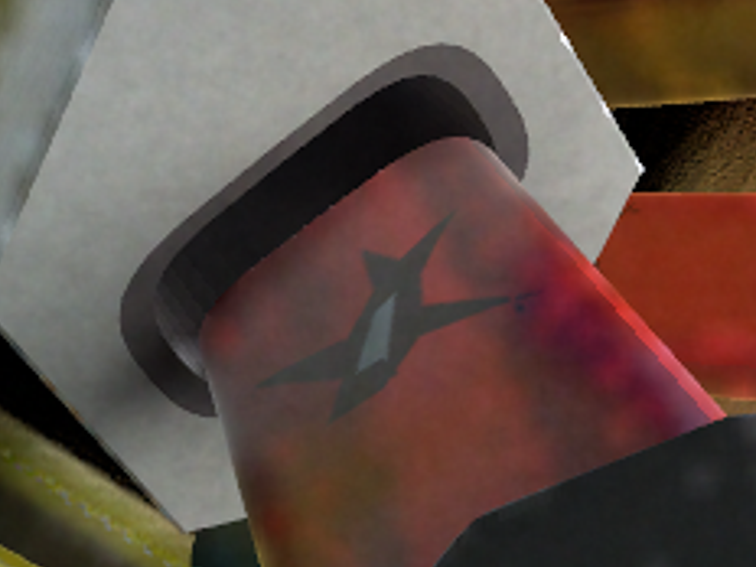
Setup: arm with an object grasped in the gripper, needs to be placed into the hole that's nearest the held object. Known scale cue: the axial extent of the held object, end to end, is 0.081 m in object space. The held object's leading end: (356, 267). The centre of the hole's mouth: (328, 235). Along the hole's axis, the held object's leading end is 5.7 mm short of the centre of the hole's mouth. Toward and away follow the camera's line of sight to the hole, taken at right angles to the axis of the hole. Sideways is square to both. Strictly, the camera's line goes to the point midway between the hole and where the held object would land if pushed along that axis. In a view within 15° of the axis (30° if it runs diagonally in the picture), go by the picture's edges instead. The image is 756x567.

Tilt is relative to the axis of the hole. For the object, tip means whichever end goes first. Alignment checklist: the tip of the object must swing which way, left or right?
left

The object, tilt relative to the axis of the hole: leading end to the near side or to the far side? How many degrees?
10° to the far side
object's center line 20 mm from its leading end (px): (421, 386)
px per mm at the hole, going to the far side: 12.6
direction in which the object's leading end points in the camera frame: [-0.17, -0.37, 0.91]
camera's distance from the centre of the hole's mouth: 13.1 cm
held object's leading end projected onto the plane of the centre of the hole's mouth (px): (326, 235)
